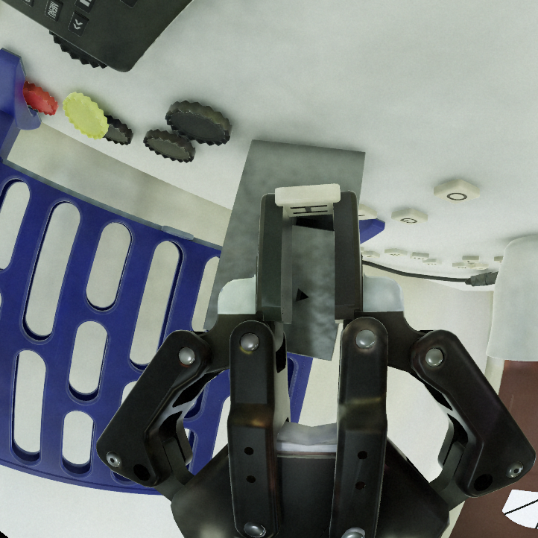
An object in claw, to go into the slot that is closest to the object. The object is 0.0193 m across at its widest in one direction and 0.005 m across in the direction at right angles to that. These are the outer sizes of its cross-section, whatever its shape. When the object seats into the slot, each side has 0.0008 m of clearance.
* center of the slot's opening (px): (315, 220)
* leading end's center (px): (311, 209)
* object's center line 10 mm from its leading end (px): (309, 201)
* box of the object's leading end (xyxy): [283, 200, 339, 217]
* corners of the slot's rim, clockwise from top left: (293, 209), (340, 216), (338, 231), (290, 224)
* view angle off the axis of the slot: 16°
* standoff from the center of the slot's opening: 26.7 mm
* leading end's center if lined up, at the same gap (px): (308, 200)
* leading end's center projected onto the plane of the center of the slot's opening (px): (317, 227)
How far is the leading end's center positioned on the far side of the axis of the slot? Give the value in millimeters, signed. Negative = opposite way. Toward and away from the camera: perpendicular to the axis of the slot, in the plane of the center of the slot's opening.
-3.2
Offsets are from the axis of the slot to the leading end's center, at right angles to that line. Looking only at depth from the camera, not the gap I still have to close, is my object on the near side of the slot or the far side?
It's on the near side.
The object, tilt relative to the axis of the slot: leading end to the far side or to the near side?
far side
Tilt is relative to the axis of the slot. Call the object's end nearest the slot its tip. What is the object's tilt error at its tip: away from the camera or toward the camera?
The tip is off by 4° away from the camera.
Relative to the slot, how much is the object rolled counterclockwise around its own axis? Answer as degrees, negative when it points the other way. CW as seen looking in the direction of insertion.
13
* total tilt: 4°
